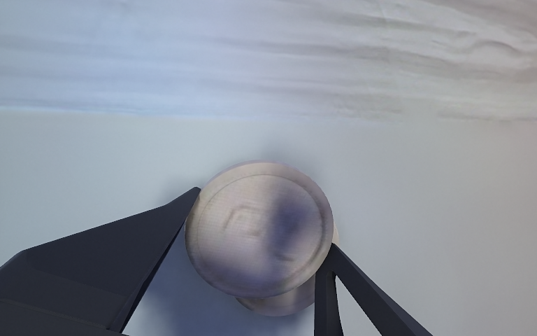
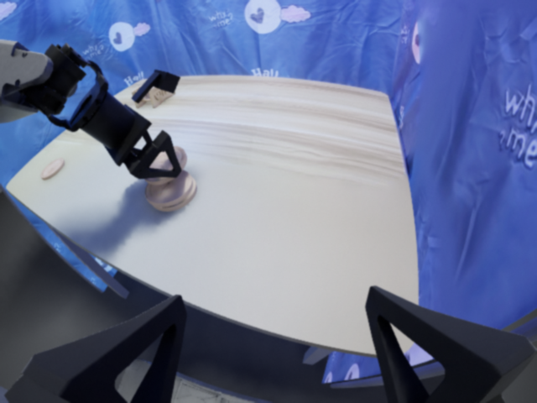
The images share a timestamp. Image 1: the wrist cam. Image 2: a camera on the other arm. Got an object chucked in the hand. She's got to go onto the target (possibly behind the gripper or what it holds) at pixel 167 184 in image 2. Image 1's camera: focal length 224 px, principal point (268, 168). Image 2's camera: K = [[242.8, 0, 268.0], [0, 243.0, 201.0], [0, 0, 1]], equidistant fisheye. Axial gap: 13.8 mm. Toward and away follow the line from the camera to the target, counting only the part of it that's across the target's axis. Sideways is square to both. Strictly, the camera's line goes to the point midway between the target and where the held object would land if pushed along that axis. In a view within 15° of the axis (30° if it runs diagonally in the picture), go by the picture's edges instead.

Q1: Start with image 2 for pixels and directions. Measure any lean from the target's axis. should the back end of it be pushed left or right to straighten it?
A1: right

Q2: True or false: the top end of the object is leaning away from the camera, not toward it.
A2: False

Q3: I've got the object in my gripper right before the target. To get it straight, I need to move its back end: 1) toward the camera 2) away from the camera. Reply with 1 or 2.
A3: 2

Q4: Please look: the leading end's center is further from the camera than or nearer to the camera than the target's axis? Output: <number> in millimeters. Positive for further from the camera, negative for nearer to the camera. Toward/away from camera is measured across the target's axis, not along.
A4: 30.2
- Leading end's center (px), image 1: (260, 228)
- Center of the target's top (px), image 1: (284, 258)
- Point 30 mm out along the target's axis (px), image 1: (300, 284)
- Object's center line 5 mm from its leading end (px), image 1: (261, 232)
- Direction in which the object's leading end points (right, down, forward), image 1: [-0.13, -0.23, 0.97]
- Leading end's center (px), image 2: (165, 166)
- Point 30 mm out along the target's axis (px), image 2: (161, 169)
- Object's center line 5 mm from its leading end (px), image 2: (163, 164)
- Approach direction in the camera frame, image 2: [0.03, 0.69, 0.72]
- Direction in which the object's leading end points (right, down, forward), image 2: [0.13, 0.58, 0.80]
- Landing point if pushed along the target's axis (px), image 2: (167, 172)
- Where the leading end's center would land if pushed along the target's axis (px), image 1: (257, 220)
